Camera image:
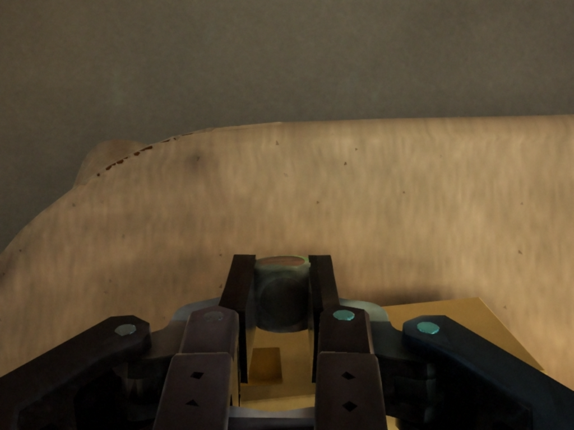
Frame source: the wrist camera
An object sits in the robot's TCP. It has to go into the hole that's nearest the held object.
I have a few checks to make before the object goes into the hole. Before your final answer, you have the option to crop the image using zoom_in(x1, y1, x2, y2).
zoom_in(150, 160, 420, 430)
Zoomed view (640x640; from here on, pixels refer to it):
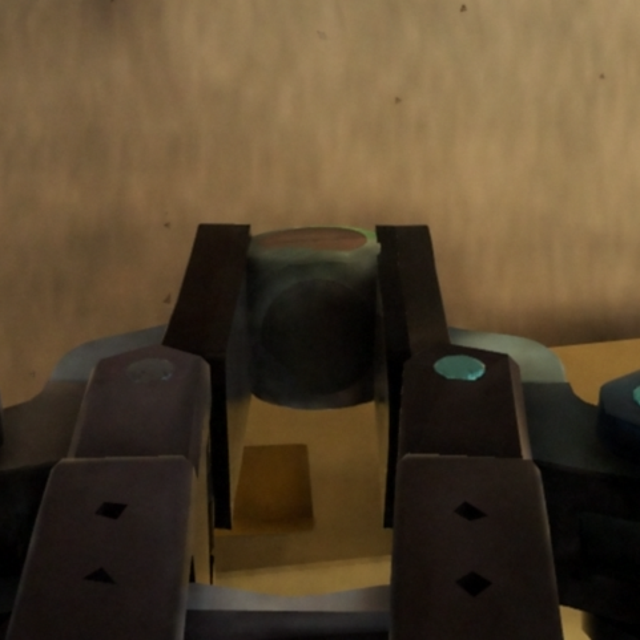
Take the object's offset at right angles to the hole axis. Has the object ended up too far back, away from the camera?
No
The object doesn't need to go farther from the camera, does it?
Yes, it does.
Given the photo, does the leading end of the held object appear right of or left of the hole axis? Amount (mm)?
13.5 mm right
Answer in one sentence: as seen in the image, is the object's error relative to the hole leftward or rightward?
Its error is rightward.
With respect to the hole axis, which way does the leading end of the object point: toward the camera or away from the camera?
Toward
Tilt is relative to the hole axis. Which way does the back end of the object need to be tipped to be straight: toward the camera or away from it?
The back end needs to be tipped toward the camera.
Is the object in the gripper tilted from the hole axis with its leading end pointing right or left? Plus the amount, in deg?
0°
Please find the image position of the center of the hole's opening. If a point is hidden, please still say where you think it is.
[226, 488]
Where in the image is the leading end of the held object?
[322, 386]
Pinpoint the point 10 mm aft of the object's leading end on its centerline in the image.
[315, 310]
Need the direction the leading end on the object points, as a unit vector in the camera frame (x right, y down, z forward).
[0.09, 0.98, 0.18]
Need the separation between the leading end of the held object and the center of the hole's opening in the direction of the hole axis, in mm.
14.3
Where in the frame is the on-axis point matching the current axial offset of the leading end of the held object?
[214, 388]
